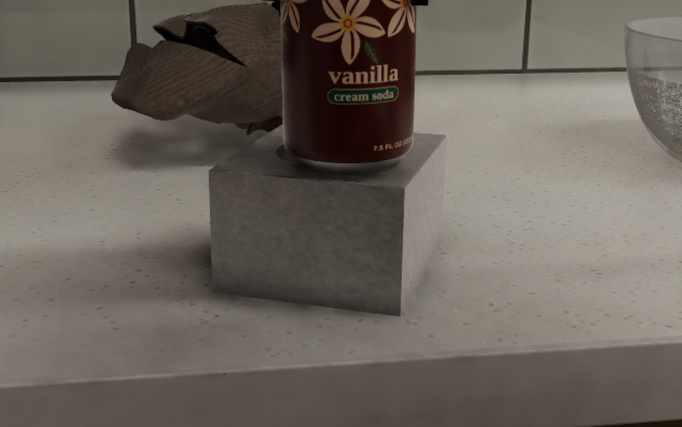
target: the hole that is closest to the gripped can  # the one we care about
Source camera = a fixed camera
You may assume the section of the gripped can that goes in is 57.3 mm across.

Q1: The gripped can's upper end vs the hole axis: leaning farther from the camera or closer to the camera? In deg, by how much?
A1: 1° closer
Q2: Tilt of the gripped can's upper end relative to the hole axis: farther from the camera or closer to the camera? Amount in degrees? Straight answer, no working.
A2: 1° closer
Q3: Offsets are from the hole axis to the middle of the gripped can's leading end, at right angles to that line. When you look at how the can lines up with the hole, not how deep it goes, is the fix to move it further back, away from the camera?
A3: Yes
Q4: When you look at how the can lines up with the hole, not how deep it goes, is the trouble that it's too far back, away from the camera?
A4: No
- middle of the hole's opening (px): [338, 151]
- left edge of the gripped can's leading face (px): [295, 160]
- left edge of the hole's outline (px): [276, 150]
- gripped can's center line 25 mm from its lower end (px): [348, 105]
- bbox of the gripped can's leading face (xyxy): [295, 147, 400, 176]
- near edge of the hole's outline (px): [337, 168]
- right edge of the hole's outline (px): [400, 152]
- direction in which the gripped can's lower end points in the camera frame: [0.00, 0.95, 0.32]
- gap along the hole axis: 1.4 mm
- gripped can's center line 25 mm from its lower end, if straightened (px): [348, 105]
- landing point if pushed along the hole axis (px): [348, 164]
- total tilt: 1°
